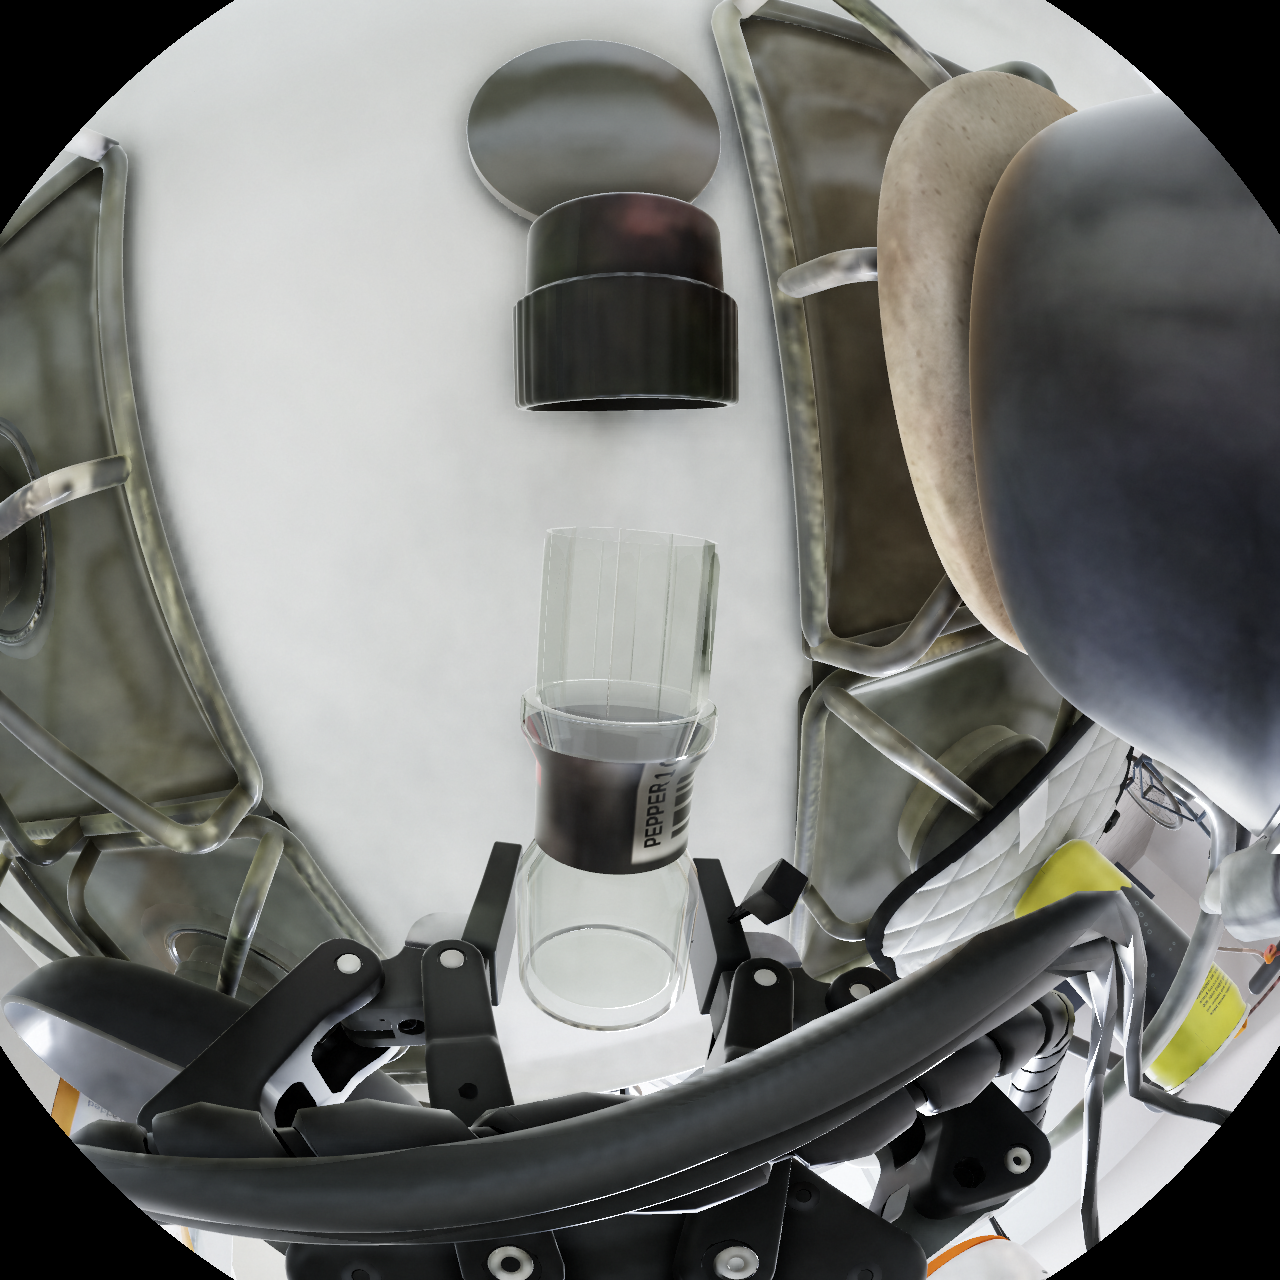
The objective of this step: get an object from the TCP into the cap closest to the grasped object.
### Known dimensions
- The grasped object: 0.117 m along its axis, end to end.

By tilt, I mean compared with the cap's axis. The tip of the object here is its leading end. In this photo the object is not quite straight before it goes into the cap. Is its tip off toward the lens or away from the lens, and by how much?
Away from the lens, 15°
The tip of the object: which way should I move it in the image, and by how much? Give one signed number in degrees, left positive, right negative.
5°
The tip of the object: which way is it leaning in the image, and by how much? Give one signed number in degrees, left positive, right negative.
-5°
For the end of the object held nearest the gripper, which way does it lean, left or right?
left
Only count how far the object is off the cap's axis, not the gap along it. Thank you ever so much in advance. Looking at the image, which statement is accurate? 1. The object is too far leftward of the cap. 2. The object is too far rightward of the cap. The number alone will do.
2
